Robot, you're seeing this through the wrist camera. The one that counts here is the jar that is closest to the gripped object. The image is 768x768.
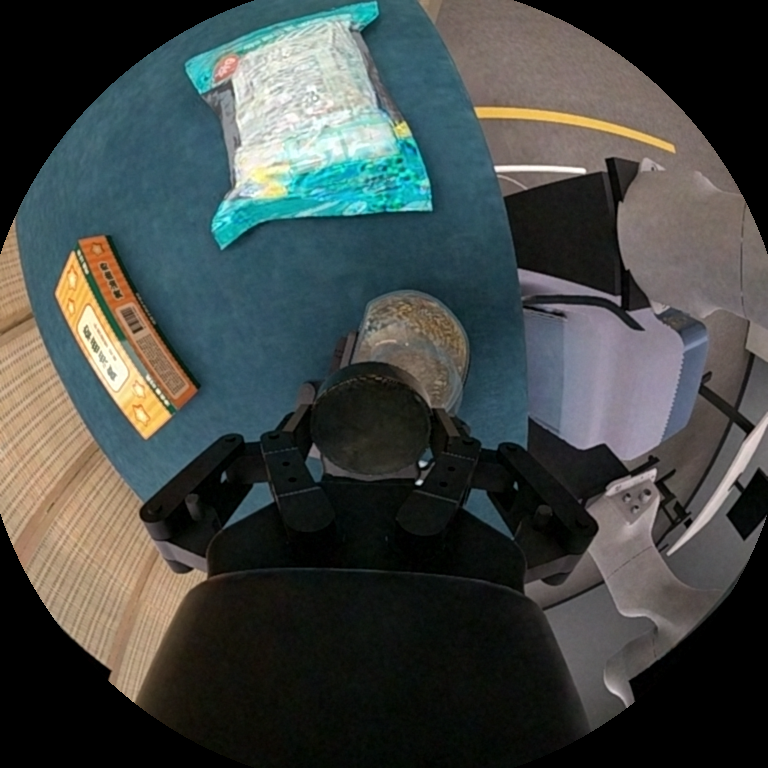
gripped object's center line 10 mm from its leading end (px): [371, 424]
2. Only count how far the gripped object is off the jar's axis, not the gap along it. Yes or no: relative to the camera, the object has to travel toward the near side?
Yes
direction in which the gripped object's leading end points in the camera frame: [-0.01, -0.47, 0.88]
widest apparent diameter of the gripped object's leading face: 115 px
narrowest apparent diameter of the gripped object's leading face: 96 px
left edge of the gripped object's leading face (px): [316, 417]
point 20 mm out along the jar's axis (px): [415, 419]
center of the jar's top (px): [411, 398]
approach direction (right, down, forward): [-0.02, -0.46, 0.89]
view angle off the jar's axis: 31.4 degrees
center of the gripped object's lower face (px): [372, 414]
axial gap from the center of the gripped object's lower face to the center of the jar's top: 4.8 mm
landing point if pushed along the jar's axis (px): [372, 409]
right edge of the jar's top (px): [463, 394]
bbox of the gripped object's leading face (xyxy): [315, 360, 430, 456]
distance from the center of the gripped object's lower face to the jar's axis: 22.9 mm
